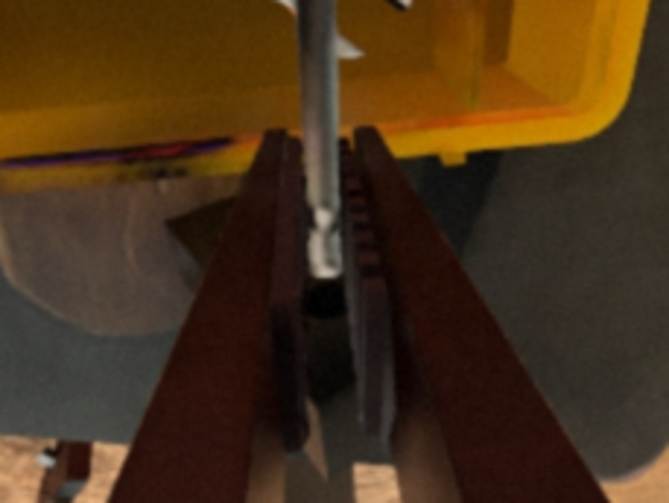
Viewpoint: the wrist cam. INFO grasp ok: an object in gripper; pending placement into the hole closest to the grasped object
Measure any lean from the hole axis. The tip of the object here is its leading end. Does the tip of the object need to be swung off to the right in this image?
Yes.
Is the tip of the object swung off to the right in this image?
No.
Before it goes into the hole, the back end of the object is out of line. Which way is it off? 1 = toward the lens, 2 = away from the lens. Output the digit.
2
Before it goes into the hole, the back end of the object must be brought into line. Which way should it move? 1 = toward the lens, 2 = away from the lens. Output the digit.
1
